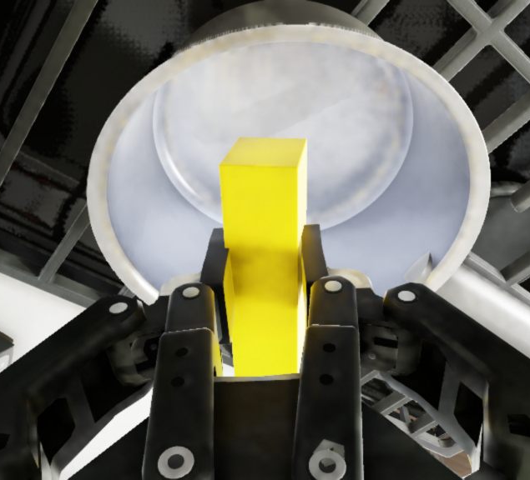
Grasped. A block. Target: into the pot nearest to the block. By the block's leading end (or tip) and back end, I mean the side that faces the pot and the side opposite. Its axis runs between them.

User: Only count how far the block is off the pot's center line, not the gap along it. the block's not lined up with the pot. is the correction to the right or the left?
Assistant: to the right
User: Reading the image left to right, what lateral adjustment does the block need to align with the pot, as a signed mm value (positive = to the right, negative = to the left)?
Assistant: +7 mm
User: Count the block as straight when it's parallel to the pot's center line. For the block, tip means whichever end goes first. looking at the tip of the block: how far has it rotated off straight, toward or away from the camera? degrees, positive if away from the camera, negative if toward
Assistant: +14°
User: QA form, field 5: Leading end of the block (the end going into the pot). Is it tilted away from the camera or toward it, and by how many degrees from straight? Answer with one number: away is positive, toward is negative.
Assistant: 14°
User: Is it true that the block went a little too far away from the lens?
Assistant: No
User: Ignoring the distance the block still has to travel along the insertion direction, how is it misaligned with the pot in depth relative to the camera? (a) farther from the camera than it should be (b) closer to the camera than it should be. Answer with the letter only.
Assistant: b
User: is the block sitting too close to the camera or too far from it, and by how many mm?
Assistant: too close to the camera, 3 mm
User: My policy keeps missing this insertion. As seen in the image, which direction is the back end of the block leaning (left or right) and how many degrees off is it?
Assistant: Left, 9 degrees
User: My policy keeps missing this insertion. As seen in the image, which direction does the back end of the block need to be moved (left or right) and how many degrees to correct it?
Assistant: Right, 9 degrees
